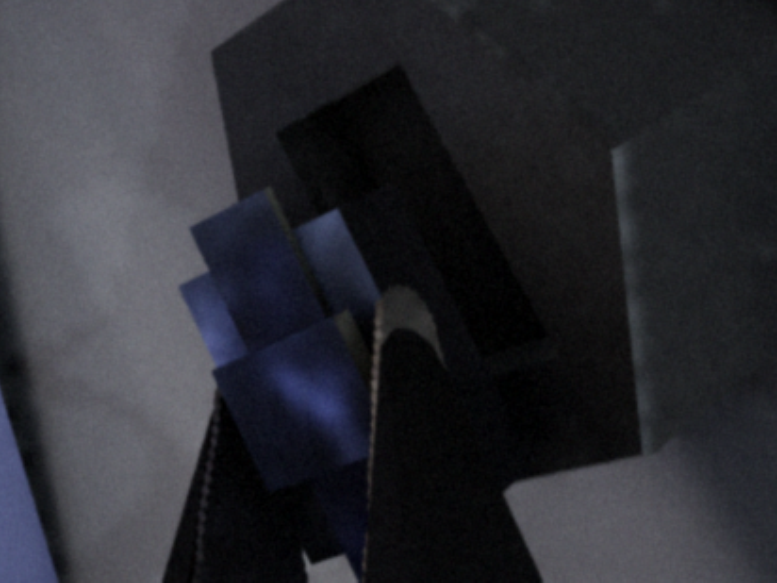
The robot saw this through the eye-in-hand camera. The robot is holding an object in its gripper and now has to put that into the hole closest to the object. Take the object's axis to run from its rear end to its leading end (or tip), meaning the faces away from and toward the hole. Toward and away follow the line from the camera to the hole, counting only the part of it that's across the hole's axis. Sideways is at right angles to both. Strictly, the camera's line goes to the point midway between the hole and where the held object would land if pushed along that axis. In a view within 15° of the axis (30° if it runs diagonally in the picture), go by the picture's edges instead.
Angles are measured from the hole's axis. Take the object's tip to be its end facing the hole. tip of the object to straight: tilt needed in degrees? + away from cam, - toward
-18°
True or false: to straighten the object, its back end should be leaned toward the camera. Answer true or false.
false
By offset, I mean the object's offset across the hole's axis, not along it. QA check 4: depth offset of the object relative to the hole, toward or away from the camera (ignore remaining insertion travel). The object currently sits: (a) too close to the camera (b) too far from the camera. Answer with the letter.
b
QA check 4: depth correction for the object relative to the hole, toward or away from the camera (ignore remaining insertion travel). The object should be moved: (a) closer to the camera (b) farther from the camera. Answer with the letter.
a
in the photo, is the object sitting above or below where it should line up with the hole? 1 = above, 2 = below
2
